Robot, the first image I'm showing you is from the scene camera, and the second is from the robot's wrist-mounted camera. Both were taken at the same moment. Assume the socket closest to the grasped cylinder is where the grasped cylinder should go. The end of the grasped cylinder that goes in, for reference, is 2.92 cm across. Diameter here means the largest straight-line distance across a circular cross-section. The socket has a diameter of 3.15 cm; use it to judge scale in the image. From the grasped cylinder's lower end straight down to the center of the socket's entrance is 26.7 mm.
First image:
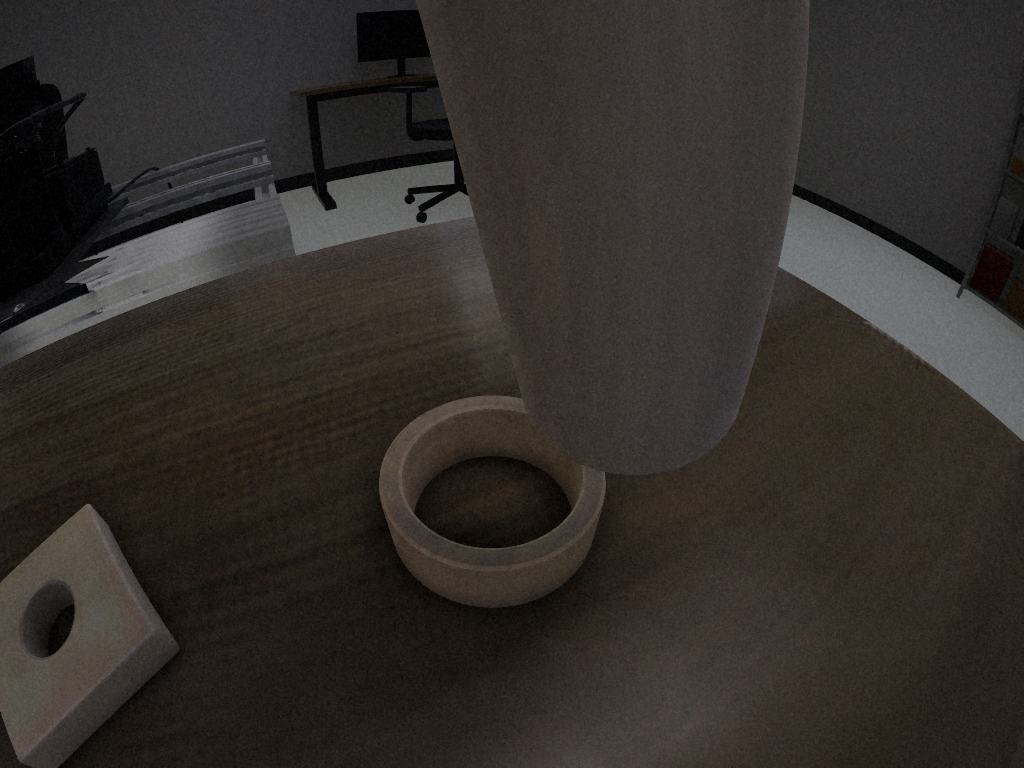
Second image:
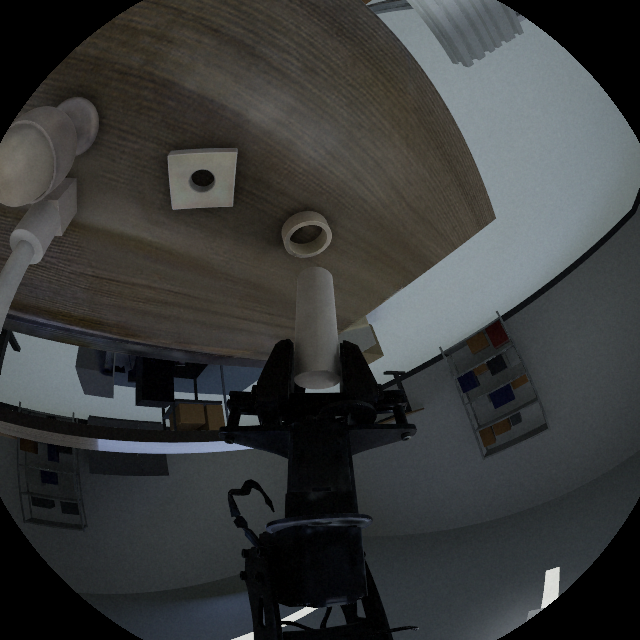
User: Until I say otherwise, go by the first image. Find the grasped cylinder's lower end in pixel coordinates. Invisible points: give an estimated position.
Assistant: (632,377)
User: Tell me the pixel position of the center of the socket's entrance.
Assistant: (492,467)
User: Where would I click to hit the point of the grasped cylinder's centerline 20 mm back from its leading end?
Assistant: (632,248)
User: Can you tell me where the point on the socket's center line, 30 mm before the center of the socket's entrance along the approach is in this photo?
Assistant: (490,322)
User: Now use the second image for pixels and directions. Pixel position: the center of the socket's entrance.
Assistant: (308,240)
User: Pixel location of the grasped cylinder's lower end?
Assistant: (315,279)
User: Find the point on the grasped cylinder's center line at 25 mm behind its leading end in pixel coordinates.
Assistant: (315,302)
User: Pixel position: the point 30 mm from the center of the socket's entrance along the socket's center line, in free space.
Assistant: (317,266)
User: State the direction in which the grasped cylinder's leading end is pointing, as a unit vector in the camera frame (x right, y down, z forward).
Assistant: [-0.02, -0.79, 0.62]
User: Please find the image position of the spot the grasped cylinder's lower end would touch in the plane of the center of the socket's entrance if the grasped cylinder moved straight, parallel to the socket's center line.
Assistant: (307,257)
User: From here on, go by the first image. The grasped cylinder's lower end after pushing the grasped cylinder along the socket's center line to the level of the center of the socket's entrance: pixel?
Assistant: (601,500)
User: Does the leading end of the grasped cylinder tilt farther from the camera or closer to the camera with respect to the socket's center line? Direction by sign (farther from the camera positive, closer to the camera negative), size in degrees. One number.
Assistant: 12
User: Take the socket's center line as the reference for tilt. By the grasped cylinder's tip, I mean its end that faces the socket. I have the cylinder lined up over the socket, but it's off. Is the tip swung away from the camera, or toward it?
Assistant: Away from the camera.
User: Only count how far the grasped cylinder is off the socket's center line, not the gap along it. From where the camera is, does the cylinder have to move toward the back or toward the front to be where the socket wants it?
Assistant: back
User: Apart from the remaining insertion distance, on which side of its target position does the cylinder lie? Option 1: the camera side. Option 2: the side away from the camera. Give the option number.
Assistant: 1
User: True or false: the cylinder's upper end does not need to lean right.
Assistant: false
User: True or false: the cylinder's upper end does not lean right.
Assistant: true
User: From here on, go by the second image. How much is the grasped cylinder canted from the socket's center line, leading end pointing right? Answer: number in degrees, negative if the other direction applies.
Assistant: 11
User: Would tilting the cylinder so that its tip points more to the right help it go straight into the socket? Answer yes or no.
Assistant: no
